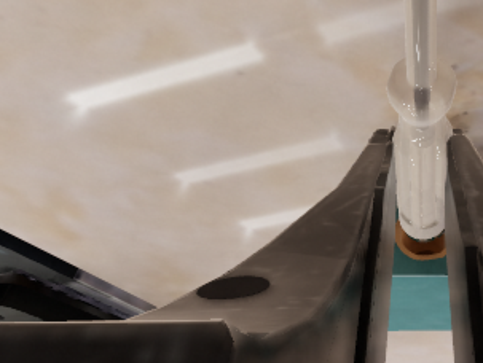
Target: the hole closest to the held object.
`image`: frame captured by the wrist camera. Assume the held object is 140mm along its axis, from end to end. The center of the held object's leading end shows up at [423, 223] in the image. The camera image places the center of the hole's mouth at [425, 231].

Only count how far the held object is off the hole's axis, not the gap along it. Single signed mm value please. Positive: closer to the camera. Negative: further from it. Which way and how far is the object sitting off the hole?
2.1
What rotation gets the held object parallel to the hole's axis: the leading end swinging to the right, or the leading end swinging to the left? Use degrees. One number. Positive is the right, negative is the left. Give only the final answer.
0
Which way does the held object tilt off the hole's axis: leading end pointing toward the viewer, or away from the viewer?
Away
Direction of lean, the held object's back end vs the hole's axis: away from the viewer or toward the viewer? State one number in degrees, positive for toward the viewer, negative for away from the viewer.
5
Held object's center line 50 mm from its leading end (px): [422, 139]
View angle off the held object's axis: 22 degrees
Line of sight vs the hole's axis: 26 degrees
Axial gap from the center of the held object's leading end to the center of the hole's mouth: 0.97 cm
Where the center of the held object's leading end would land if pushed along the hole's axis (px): [424, 238]
